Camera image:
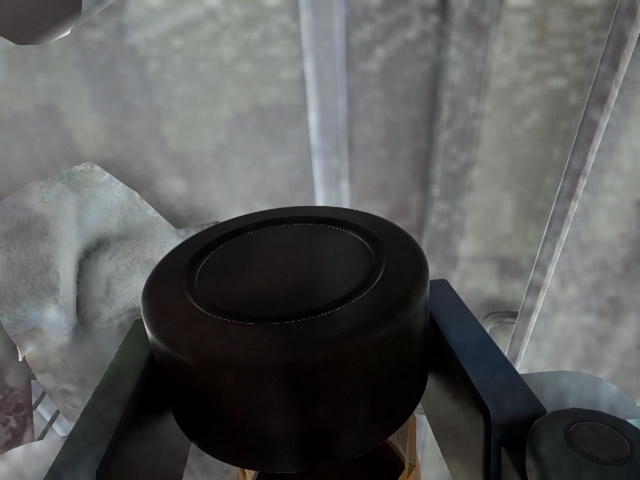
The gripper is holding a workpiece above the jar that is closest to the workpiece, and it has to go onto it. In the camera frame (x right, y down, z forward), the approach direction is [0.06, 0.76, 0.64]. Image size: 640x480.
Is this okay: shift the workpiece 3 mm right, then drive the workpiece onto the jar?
No. Swing the workpiece's tail end 12° towards the camera, pivoting on its leading end. Then make that move, and push it straight on.
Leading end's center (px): [299, 358]
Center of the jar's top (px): [323, 429]
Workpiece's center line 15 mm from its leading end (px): [289, 285]
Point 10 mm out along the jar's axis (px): [320, 403]
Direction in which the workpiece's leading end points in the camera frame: [0.08, 0.88, 0.46]
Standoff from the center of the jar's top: 25 mm
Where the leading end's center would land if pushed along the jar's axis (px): [310, 431]
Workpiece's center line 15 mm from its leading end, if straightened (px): [290, 298]
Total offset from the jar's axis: 3 mm
